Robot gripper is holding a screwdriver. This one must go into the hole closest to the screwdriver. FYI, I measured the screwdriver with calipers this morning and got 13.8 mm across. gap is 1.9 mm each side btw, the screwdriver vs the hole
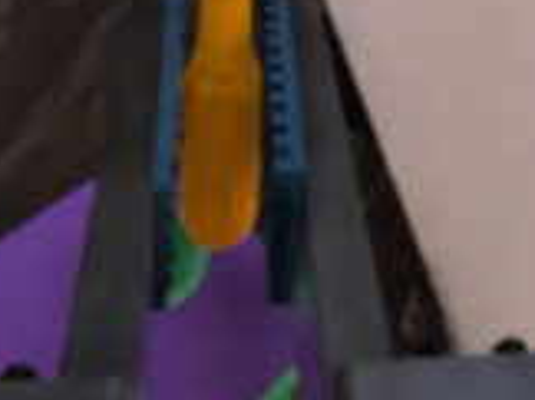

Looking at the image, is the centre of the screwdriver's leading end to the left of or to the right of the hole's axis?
right

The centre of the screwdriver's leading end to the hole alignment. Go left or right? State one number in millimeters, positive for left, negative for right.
11.7
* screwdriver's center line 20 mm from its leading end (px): (221, 138)
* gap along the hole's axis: 11.5 mm

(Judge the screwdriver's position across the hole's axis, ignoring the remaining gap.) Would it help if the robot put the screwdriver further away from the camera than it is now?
Yes

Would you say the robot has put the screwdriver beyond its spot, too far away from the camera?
No
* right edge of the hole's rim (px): (197, 258)
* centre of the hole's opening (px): (150, 254)
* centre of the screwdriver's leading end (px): (218, 231)
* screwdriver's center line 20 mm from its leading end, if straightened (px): (230, 148)

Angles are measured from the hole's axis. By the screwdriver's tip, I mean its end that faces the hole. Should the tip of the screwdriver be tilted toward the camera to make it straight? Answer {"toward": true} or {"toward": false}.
{"toward": false}

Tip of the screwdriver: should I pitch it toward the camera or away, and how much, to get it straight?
Away, 6°
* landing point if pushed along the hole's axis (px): (211, 276)
